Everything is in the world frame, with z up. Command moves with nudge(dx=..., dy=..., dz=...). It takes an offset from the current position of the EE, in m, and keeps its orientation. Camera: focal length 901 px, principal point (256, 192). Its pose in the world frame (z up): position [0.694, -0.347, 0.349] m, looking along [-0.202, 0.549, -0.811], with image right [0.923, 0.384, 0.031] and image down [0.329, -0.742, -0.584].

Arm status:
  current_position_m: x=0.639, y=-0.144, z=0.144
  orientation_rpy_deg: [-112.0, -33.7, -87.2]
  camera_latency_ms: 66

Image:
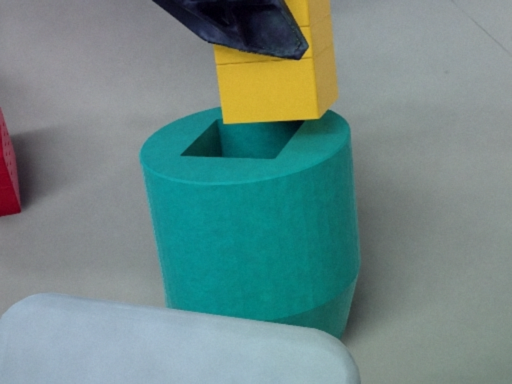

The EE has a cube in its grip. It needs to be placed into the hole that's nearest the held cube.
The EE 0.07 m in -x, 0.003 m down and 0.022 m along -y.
nudge(dx=-0.070, dy=-0.022, dz=-0.003)

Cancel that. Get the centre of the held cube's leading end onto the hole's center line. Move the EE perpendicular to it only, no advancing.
nudge(dx=-0.013, dy=-0.006, dz=-0.002)
